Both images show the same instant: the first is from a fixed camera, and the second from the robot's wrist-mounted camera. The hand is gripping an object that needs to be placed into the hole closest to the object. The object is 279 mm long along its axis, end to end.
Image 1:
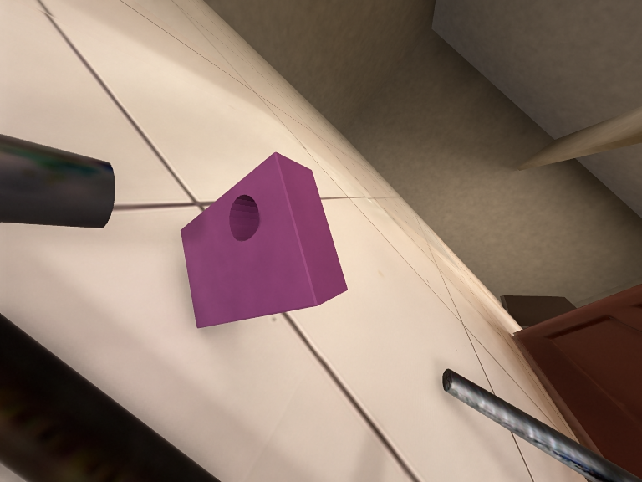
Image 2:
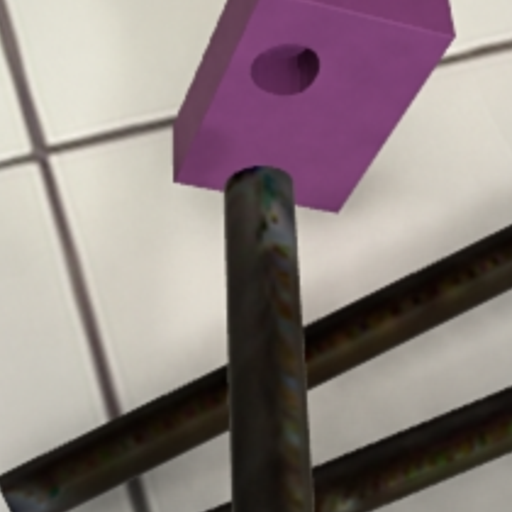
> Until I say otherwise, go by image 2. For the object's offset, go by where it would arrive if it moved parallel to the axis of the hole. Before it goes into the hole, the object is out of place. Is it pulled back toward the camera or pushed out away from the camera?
Pushed out

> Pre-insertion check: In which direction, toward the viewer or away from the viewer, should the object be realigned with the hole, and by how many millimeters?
Toward the viewer, 5 mm

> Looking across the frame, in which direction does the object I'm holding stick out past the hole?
To the left.

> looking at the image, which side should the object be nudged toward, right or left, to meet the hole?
right

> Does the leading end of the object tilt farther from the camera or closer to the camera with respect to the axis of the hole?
farther

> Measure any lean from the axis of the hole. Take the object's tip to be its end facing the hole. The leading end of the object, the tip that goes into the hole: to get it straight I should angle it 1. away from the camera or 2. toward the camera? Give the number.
2

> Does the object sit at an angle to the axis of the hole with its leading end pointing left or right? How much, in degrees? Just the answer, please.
1° right

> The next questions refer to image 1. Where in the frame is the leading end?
(104, 196)

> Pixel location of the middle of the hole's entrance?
(243, 218)

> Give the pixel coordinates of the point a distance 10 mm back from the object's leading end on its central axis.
(38, 185)

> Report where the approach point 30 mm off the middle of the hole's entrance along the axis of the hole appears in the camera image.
(143, 209)

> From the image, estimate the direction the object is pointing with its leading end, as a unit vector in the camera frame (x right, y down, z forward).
[0.51, 0.03, 0.86]

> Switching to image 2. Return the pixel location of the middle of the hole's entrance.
(286, 70)

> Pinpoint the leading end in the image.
(260, 189)

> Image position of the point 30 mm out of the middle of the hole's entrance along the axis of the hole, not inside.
(293, 158)

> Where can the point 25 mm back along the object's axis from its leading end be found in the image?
(263, 268)

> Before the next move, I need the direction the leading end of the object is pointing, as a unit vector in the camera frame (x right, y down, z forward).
[-0.04, -0.84, 0.55]

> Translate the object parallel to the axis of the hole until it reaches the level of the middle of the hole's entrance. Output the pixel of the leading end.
(253, 84)

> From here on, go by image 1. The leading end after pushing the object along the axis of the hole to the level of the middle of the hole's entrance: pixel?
(229, 211)

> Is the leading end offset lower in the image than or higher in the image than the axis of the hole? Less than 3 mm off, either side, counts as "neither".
neither
